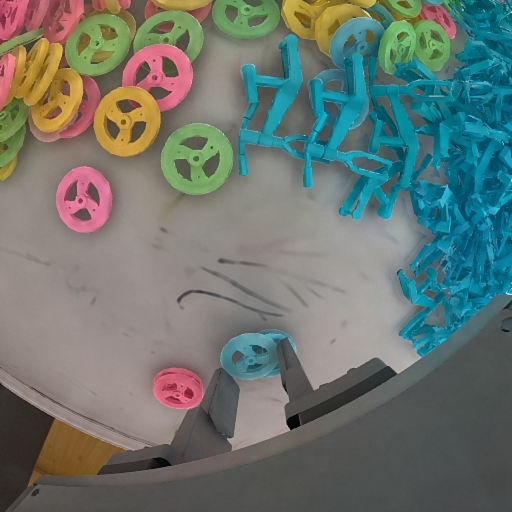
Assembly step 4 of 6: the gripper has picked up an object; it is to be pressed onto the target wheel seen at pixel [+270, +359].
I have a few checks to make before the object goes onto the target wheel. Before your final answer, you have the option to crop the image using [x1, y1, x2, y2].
[150, 240, 340, 430]
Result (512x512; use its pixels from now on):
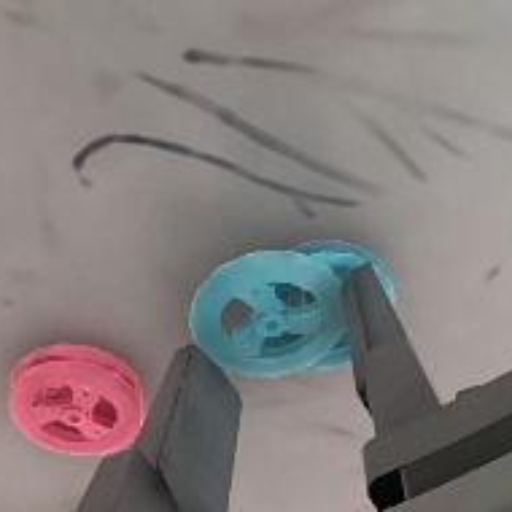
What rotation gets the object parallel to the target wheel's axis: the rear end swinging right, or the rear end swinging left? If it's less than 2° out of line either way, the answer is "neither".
neither
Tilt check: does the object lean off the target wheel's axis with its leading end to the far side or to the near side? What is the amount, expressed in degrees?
far side, 1°
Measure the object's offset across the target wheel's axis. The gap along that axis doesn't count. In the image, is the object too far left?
Yes
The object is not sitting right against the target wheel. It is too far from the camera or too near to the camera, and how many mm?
Too near to the camera, by 7.6 mm.
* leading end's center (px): (269, 308)
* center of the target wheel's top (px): (323, 322)
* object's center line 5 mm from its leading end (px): (272, 325)
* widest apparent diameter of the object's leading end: 155 px
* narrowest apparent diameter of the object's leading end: 115 px
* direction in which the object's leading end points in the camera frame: [-0.14, -0.32, 0.94]
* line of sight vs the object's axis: 41°
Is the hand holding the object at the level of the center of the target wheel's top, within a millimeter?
yes
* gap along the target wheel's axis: 0.7 mm
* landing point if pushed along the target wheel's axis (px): (268, 306)
